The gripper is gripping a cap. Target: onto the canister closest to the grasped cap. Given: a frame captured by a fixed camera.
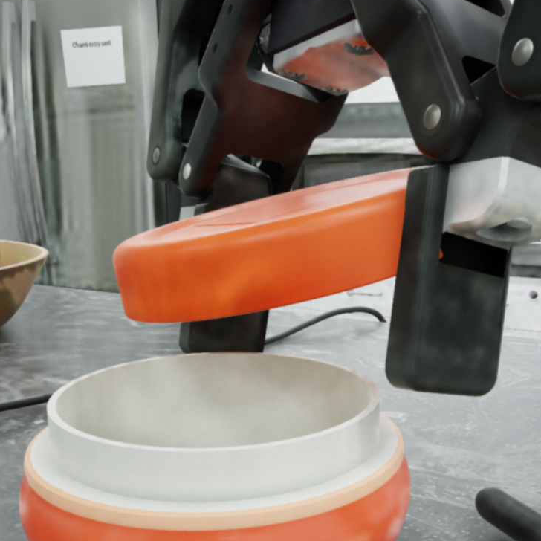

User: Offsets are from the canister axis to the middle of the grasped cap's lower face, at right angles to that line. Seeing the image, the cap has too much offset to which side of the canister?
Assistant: The right
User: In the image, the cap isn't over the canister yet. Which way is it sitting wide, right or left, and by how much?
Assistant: Right, 17.2 mm
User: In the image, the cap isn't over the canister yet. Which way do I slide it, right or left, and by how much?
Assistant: Left, 17.2 mm
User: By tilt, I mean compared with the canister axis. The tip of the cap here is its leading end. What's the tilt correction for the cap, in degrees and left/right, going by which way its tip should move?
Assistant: 12.6° left
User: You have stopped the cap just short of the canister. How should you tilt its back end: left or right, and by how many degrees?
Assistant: Right, 12.6°
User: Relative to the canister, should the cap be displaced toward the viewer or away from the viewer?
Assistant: Toward the viewer
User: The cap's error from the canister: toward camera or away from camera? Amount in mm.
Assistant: Away from camera, 16.1 mm.
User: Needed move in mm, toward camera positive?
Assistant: 16.1 mm
